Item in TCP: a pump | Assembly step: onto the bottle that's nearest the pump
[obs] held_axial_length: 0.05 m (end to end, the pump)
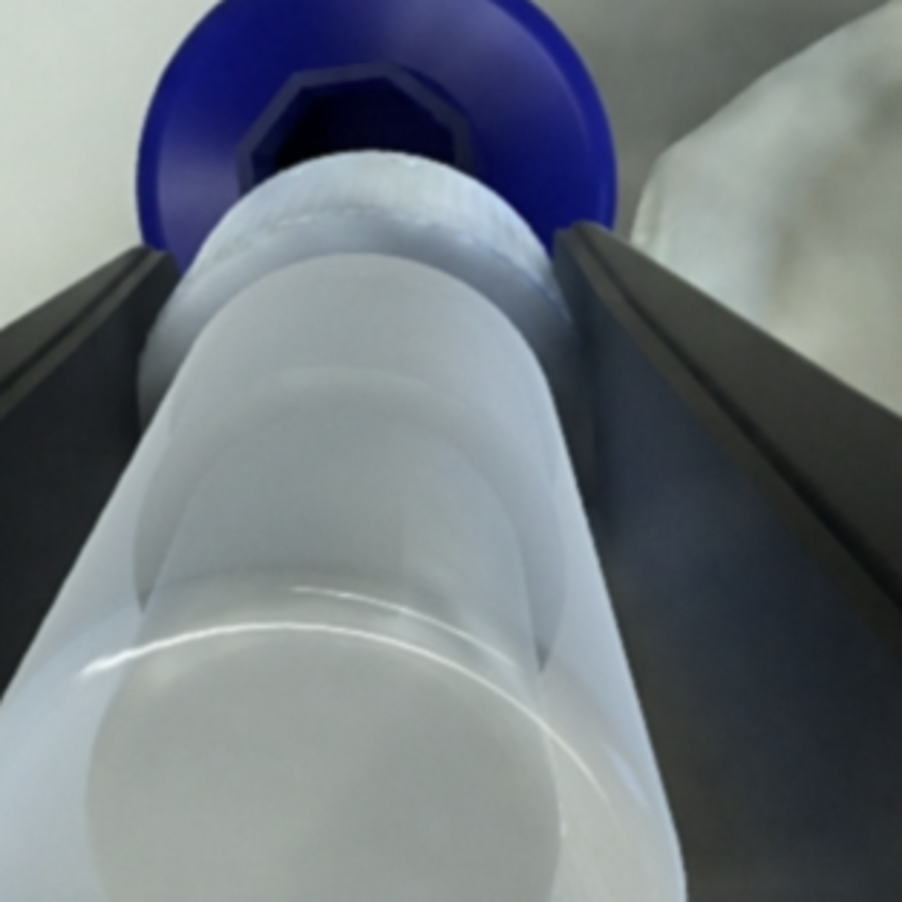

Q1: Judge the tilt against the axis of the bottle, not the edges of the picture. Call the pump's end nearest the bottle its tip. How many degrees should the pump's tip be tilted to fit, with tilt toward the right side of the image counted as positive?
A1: 2°
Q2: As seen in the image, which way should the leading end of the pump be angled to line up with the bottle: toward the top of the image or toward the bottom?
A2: bottom
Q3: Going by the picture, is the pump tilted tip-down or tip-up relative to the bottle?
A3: tip-up
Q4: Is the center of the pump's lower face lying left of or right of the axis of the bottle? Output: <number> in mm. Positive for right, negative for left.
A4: 2.6
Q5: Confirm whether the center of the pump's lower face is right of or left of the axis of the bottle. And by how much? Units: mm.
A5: 2.6 mm right
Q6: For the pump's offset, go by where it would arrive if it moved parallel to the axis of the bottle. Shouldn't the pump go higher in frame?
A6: Yes
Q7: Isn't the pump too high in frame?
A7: No
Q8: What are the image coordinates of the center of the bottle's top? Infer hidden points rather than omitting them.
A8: (355, 182)
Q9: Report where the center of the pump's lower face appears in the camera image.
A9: (372, 343)
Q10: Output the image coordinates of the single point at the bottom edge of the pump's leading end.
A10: (374, 530)
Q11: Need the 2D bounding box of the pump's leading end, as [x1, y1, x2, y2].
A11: [180, 152, 568, 528]
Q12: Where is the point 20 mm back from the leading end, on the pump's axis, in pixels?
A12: (358, 468)
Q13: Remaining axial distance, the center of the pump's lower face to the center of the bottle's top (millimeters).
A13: Can't tell exactly from nearly end-on: probably 13 to 25 mm. A look from the side would settle it.
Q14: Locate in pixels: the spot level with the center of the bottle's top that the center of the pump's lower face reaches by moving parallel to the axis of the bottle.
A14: (386, 313)
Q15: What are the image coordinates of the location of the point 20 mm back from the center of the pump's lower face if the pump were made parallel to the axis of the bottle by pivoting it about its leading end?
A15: (347, 397)
